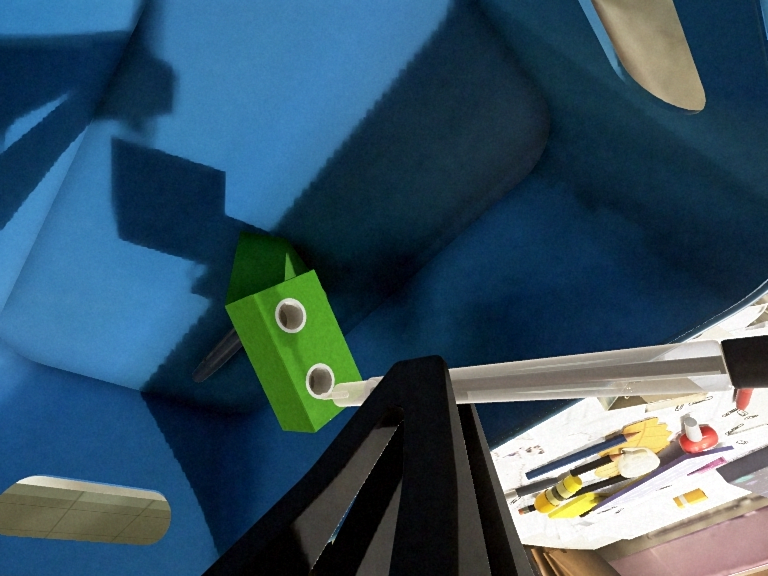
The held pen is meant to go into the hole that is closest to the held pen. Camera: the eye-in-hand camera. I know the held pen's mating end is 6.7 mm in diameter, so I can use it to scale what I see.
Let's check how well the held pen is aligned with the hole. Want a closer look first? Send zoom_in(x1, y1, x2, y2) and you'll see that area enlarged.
zoom_in(270, 350, 380, 460)
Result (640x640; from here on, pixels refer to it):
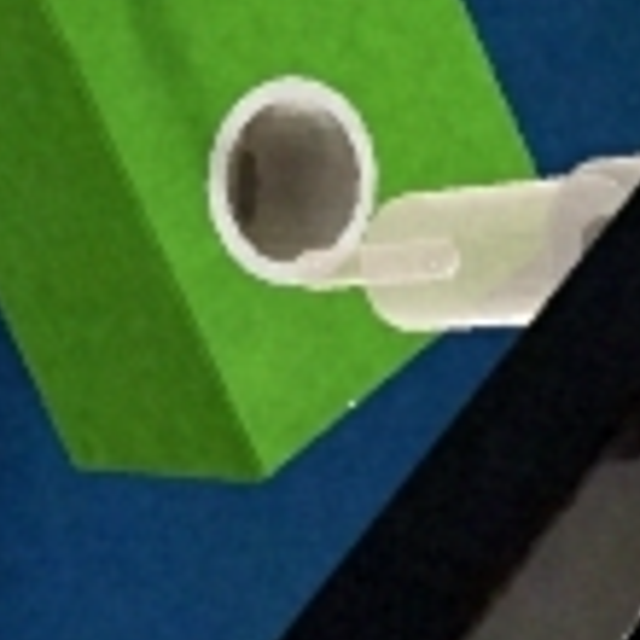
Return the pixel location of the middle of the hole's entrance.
(294, 179)
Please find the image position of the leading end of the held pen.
(300, 270)
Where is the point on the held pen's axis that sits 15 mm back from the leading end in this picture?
(494, 255)
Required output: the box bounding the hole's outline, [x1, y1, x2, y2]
[226, 97, 359, 263]
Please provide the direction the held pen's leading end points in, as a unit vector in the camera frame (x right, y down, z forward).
[-0.75, 0.23, 0.62]
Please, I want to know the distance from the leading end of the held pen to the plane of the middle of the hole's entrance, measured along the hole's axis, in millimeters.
2.9 mm
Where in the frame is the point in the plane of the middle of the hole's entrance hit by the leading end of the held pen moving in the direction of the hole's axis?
(269, 271)
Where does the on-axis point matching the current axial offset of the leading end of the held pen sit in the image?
(325, 177)
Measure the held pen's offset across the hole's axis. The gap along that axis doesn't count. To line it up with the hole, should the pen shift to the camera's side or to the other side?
the other side
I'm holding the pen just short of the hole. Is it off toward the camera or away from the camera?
It's off toward the camera.
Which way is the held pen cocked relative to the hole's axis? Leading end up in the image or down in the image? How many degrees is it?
down, 2°
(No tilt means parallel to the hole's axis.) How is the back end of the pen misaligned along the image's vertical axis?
Tilted up
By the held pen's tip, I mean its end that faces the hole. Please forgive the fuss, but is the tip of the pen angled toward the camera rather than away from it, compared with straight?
Yes
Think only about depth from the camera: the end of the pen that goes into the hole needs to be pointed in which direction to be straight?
Away from the camera
